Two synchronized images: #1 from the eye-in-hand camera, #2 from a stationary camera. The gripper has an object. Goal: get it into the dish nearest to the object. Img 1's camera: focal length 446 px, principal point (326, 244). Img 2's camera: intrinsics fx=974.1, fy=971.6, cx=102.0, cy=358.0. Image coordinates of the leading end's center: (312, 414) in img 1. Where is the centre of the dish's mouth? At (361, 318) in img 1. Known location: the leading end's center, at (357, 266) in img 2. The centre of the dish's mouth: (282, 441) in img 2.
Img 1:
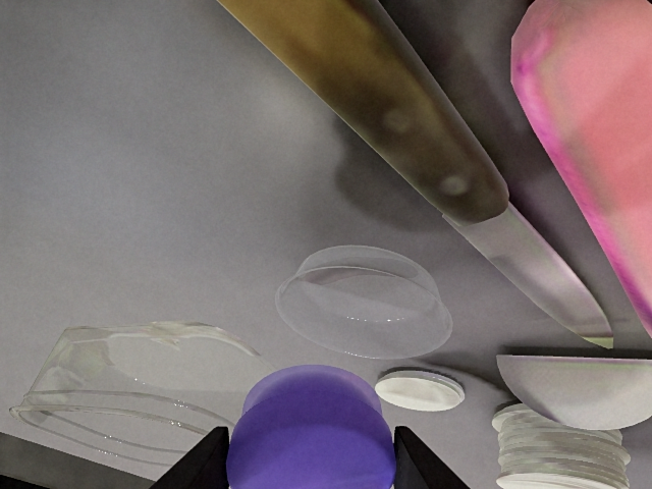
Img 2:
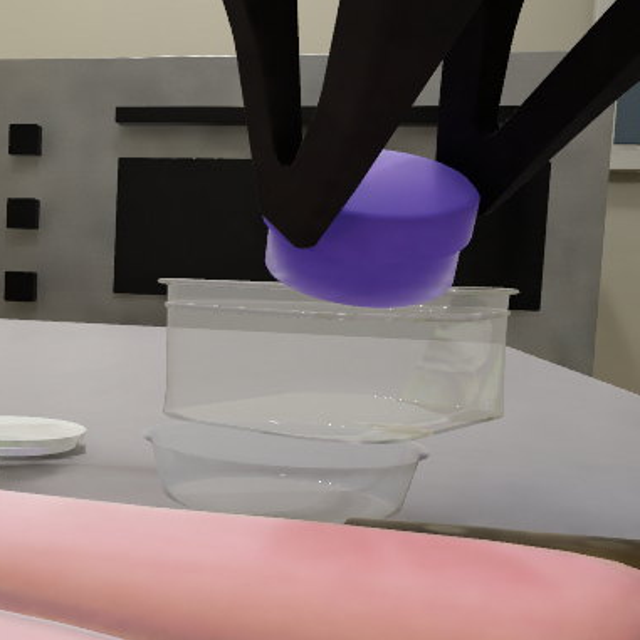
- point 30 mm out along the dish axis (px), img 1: (346, 406)
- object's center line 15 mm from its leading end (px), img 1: (311, 465)
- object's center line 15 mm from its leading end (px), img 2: (369, 196)
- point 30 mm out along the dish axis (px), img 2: (290, 300)
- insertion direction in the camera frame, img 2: [-0.04, 1.00, 0.08]
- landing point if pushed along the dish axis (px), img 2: (346, 448)
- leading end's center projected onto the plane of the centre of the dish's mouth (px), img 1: (337, 297)
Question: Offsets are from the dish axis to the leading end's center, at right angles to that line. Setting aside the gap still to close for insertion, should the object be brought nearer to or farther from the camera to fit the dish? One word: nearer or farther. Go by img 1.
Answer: farther
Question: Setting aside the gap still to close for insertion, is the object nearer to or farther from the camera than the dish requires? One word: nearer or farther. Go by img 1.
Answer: nearer
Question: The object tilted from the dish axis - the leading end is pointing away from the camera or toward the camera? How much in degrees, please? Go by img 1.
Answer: away, 23°
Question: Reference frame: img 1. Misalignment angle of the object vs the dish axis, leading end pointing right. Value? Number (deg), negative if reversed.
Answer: -10
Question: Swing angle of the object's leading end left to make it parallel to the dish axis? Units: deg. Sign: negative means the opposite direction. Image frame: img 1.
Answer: -10
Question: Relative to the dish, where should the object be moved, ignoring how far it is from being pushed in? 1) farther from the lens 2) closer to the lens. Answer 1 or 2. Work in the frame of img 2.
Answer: 1
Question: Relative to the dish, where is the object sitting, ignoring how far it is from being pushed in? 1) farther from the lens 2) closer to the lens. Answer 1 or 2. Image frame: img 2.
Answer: 2
